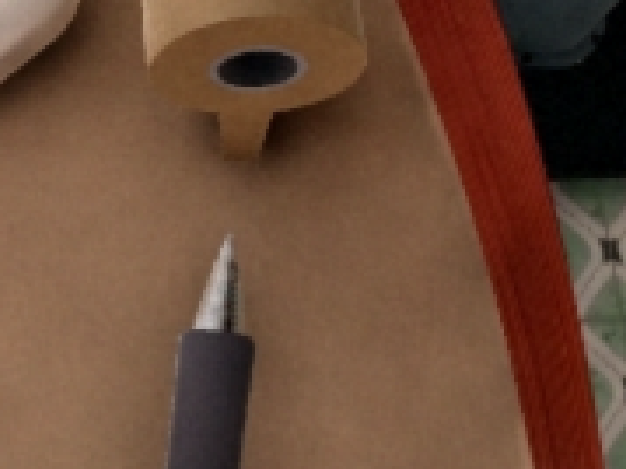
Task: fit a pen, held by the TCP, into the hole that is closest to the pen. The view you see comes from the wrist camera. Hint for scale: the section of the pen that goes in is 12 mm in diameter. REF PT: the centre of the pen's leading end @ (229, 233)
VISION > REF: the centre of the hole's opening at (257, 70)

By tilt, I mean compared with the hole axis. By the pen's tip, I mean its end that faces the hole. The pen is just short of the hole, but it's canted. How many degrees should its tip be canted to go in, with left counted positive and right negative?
+10.8°
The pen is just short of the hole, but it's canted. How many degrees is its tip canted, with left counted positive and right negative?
-10.8°
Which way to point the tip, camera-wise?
Away from the camera.
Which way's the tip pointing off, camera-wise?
Toward the camera.
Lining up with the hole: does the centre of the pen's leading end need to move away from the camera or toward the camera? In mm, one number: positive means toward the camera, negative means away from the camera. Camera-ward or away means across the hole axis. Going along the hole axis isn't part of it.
-1.5
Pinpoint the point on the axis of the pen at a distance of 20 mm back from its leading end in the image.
(215, 359)
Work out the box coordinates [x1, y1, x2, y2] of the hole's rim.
[217, 51, 298, 87]
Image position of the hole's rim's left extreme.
(217, 73)
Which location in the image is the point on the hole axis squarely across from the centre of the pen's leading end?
(274, 232)
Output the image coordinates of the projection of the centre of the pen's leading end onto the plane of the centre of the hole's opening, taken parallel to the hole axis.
(215, 69)
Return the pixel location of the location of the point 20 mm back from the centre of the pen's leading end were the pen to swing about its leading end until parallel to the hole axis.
(239, 358)
